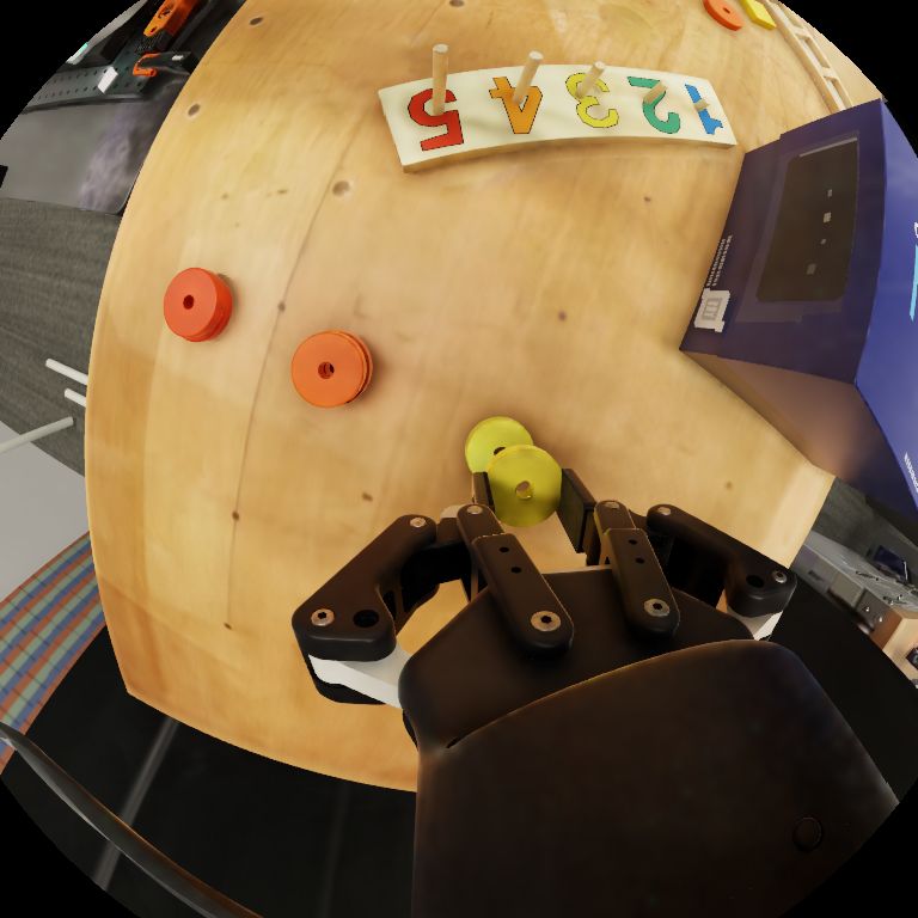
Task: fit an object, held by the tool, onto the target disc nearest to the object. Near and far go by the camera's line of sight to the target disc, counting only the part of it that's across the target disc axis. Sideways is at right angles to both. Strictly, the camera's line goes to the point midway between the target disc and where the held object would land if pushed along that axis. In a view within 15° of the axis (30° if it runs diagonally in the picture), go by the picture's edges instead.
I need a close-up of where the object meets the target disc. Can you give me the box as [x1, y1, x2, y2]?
[440, 360, 630, 550]
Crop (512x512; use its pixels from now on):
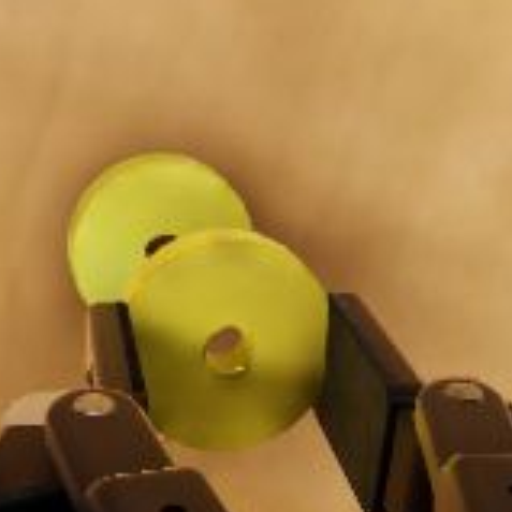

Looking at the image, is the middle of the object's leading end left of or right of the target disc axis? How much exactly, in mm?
Right, 1.5 mm

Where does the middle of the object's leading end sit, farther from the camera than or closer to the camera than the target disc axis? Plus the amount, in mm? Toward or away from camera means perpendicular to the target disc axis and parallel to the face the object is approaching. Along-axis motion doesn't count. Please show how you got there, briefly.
Leading end at [219, 332], target disc at [164, 254]
Gap along the axis ≈ 26.4 mm
Pushed straight on, it lands at [189, 282]
Its miss has a component of 36.7 px farther from the camera
Scale that way ≈ 4.88 px/mm
Offset = 36.7 / 4.88 = 7.5 mm
=> Farther, 7.5 mm

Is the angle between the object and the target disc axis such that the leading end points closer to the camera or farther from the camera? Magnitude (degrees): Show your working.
If it were straight, the object would be seen about 25° from end-on
It's seen about 20° from end-on
Its tail end leans 25 - 20 = 5° closer to the camera, so its leading end points farther from the camera
=> Farther, 5°
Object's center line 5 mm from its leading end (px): [224, 342]
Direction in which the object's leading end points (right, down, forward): [-0.01, -0.24, 0.97]
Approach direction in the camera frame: [-0.06, -0.31, 0.95]
